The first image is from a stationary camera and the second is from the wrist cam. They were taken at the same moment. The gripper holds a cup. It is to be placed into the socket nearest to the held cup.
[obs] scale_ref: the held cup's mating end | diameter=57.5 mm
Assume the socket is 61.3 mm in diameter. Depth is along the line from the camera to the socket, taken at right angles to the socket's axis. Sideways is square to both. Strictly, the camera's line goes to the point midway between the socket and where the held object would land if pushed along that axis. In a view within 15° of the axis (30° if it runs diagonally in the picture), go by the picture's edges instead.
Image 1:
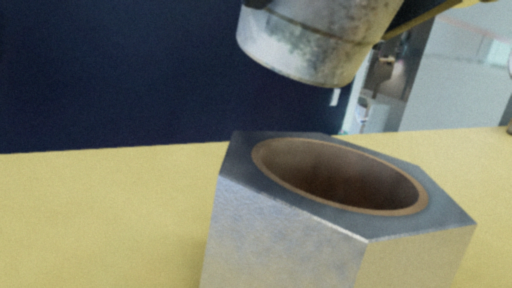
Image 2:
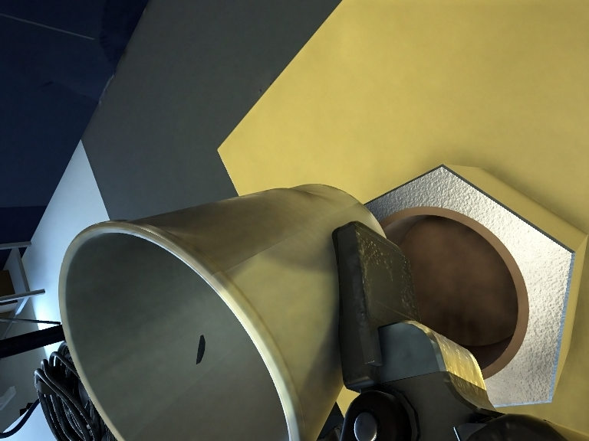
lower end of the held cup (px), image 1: (292, 59)
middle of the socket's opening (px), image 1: (336, 168)
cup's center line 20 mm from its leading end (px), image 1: (312, 9)
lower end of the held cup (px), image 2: (324, 252)
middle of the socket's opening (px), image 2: (428, 295)
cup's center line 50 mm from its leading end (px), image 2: (229, 327)
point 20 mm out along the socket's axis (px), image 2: (405, 308)
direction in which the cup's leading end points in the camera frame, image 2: [0.52, -0.29, 0.81]
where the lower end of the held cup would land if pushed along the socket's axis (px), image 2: (375, 240)
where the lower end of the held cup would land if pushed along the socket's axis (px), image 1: (274, 143)
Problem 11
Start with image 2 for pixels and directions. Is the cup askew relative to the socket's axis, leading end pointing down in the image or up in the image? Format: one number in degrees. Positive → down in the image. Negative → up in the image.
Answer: -14
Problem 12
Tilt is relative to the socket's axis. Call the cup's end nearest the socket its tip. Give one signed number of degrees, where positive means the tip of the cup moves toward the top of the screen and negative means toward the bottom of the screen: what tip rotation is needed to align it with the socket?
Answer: -14
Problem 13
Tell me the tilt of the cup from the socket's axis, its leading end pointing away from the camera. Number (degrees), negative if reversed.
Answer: 1
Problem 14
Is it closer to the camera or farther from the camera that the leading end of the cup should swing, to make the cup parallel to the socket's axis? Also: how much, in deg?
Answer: closer, 1 degree
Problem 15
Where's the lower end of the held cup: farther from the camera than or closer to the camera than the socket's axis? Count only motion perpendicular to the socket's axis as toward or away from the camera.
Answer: farther
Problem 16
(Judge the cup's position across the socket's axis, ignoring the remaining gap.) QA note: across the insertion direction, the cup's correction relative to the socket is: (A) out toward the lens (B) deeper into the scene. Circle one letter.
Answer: A
